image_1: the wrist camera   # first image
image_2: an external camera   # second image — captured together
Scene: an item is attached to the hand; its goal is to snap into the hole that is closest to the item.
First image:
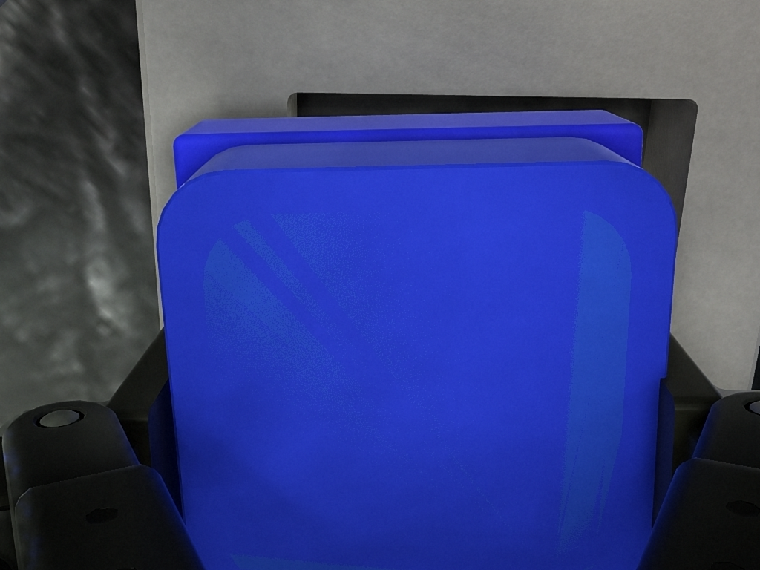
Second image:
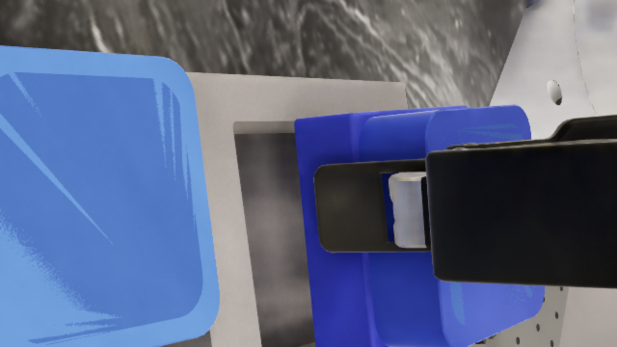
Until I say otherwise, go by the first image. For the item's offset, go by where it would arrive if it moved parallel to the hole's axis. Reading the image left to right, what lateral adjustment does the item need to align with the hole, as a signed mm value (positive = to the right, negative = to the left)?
+13 mm

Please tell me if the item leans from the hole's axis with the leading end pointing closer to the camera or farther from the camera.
farther

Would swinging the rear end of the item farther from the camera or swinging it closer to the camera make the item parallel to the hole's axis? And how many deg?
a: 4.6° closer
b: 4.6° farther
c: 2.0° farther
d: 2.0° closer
b

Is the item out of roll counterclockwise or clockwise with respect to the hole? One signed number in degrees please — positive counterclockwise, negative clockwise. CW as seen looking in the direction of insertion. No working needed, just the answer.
2.4

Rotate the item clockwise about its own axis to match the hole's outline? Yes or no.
yes
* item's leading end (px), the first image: (406,310)
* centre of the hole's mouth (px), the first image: (481,288)
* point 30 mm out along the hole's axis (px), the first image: (509,368)
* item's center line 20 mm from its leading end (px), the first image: (412,356)
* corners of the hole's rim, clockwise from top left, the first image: (287,92), (699,99), (646,453), (293,451)
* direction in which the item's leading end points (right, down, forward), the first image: [-0.01, -0.29, 0.96]
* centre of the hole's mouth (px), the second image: (323,234)
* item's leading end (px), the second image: (370,224)
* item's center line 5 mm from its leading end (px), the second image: (384,223)
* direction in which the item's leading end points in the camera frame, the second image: [-0.80, 0.06, 0.60]
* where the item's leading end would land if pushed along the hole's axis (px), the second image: (349,226)
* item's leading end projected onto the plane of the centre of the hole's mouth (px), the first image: (404,294)

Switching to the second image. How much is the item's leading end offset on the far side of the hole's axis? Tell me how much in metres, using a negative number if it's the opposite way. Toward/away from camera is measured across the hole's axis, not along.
0.013

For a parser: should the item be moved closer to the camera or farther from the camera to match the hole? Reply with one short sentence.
It should be moved closer to the camera.

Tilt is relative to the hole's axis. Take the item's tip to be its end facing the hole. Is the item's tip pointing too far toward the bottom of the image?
No

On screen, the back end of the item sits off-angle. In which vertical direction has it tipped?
Down
